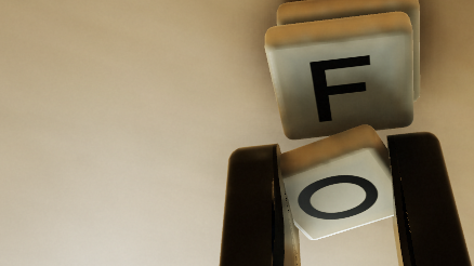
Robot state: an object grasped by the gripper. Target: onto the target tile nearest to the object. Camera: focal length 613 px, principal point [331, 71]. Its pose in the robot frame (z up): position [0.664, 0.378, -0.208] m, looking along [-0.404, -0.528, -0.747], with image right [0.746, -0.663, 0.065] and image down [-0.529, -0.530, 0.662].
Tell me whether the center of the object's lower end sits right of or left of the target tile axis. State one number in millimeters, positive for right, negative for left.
-2.4
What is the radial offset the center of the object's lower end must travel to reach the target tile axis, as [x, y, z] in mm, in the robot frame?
[11.8, 11.7, 0.0]
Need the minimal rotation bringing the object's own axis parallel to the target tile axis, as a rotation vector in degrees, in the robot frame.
[-2, 2, 0]
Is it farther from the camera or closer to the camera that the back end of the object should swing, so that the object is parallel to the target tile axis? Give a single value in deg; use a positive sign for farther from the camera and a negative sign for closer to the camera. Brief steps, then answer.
Leading end at [336, 175]
10 mm back along its center line: [341, 234]
If it were straight, that would be at [341, 232]
The difference has a component of 1.8 px farther from the camera
At about 4.13 px/mm, that's 1.8 / 4.13 = 0.4 mm
Its back end leans asin(0.4 / 10) = 2° that way, so its leading end points closer to the camera
Answer: -2
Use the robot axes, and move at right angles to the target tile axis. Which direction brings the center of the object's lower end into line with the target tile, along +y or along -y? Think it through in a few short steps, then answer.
Move right ≈ 2.4 mm, along [0.80, -0.60, 0.00]
Move farther from the camera ≈ -16.4 mm, along [-0.60, -0.80, 0.00]
y: 2.4 × -0.6 + -16.4 × -0.8 = 11.7 mm
Answer: +y
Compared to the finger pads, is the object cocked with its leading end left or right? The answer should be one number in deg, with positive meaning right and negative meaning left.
0
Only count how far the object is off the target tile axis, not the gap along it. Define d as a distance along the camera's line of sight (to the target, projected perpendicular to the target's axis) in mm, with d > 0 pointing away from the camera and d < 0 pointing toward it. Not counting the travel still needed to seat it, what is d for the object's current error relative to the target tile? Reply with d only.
16.4
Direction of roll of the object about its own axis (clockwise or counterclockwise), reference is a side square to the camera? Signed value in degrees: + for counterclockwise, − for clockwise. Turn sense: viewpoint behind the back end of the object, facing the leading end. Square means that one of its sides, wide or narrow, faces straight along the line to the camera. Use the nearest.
22
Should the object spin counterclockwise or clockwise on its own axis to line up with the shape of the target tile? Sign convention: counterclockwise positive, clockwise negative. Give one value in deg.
-20
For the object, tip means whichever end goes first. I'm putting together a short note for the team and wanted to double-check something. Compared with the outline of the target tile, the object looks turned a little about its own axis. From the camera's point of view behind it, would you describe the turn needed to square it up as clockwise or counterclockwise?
Clockwise
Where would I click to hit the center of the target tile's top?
[344, 89]
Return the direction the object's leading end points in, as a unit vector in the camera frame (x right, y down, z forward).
[-0.06, -0.70, 0.72]
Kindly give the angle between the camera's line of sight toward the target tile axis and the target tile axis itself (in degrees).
44°
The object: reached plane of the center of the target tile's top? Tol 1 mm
yes
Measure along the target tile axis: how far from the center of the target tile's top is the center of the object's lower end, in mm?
1.0 mm
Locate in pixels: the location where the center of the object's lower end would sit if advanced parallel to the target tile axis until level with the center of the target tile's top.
[336, 170]
